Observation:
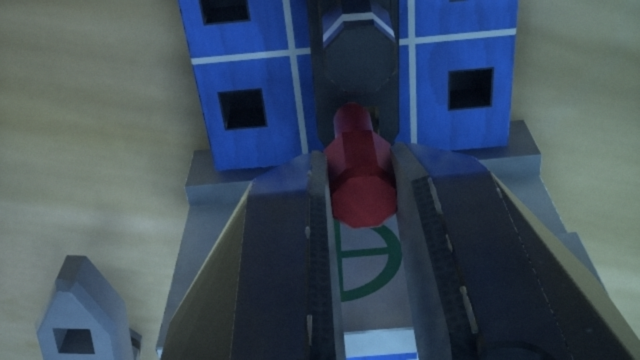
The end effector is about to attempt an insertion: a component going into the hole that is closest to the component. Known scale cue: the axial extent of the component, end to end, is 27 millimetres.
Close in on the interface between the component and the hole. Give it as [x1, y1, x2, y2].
[250, 30, 450, 230]
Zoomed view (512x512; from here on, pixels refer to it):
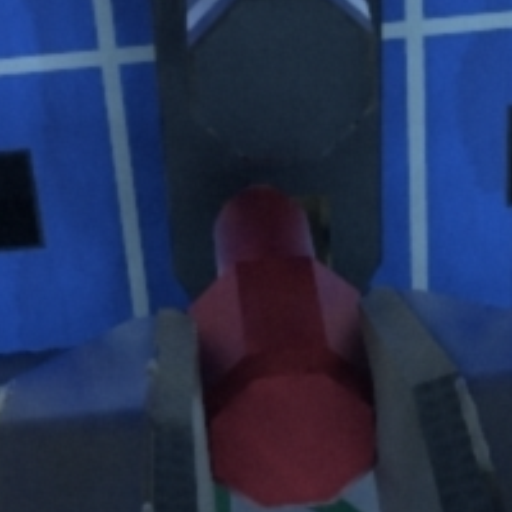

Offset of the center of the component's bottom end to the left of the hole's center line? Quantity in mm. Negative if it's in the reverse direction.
+1.0

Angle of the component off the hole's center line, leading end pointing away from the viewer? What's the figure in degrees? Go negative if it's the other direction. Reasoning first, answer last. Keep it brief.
If it were straight, the component would be seen about 29° from end-on
It's seen about 29° from end-on
Its tail end leans 29 - 29 = 0°
So: 0

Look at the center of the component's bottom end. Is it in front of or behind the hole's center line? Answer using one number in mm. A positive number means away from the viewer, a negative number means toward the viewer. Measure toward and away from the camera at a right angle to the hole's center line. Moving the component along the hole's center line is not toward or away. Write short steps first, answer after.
Leading end at (258, 209), hole at (276, 245)
Gap along the axis ≈ 1.2 mm
Pushed straight in, it lands at (257, 201)
Its miss has a component of 45.4 px toward the viewer
Scale that way ≈ 12.42 px/mm
Offset = 45.4 / 12.42 = 3.7 mm
So: -3.7

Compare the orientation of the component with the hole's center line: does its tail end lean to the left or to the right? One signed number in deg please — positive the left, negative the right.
-1

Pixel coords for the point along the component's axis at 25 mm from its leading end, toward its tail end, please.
(289, 421)

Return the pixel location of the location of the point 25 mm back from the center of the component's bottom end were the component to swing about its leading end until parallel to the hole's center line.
(279, 424)
